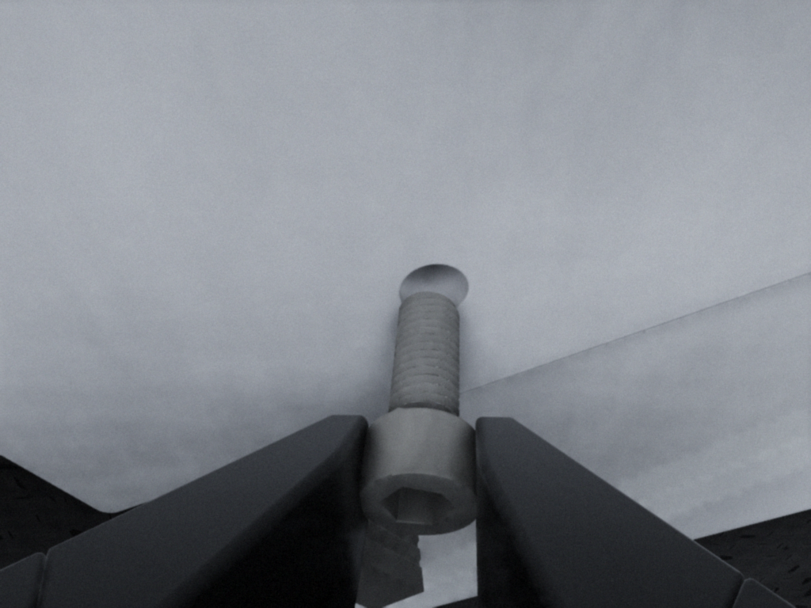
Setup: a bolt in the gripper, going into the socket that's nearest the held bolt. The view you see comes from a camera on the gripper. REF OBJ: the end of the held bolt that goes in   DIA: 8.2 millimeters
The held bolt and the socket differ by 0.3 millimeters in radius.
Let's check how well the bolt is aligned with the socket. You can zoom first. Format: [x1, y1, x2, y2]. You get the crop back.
[250, 220, 580, 550]
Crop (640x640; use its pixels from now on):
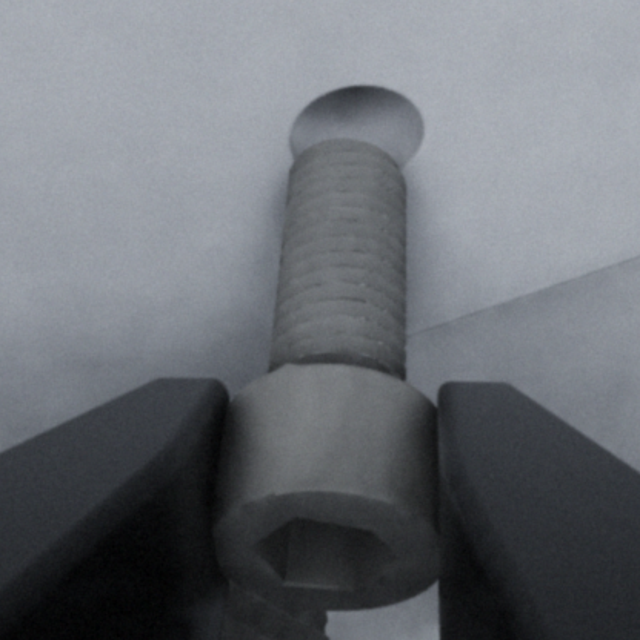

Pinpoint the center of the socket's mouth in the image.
[357, 138]

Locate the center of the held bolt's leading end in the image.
[347, 182]

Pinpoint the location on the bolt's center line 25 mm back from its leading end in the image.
[329, 502]

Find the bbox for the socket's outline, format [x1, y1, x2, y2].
[291, 88, 422, 186]

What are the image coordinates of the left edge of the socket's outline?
[291, 149]

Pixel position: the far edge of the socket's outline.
[364, 185]

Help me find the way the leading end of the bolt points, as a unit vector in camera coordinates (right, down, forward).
[0.07, -0.69, 0.72]

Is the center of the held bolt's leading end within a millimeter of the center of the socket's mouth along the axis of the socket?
yes

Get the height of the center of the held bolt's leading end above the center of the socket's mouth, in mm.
0.6 mm

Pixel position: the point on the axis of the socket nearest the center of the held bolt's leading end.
[358, 145]

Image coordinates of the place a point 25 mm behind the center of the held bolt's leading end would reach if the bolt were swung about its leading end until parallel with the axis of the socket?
[397, 501]

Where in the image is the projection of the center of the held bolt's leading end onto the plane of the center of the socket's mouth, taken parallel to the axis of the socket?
[346, 175]

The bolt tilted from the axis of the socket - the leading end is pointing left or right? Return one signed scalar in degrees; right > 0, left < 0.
8

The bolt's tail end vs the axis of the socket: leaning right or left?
left

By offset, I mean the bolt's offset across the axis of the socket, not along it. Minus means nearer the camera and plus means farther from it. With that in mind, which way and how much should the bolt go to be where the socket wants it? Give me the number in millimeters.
-3.3 mm

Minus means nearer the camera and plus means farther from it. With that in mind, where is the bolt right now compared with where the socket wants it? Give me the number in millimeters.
+3.3 mm
